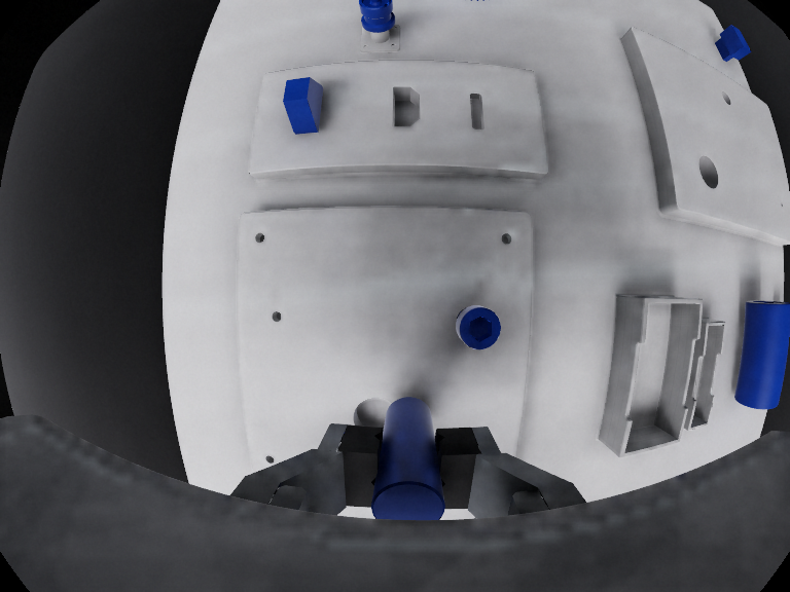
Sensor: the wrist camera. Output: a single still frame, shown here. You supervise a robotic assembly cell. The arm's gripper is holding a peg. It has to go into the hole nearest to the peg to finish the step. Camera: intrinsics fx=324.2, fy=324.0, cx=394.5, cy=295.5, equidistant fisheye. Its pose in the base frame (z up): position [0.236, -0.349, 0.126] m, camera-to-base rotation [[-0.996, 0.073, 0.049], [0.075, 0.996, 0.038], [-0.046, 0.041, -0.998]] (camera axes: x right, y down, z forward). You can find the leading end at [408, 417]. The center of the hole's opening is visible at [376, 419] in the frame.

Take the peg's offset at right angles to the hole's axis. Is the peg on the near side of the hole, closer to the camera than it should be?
Yes
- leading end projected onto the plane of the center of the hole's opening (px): [408, 412]
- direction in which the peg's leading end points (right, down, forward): [0.04, -0.08, 1.00]

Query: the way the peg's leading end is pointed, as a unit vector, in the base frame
[0.00, -0.03, -1.00]

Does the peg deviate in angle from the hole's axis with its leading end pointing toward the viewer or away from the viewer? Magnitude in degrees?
2° toward
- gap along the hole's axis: 0.47 cm

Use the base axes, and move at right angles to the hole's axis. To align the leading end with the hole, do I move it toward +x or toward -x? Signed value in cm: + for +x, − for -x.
1.20

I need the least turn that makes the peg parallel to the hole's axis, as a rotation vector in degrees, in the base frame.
[2, 0, 0]
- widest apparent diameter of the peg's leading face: 46 px
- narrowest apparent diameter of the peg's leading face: 40 px

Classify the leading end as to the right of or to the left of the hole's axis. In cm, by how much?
1.13 cm right

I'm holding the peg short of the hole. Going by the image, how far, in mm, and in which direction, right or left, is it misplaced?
11.3 mm, right
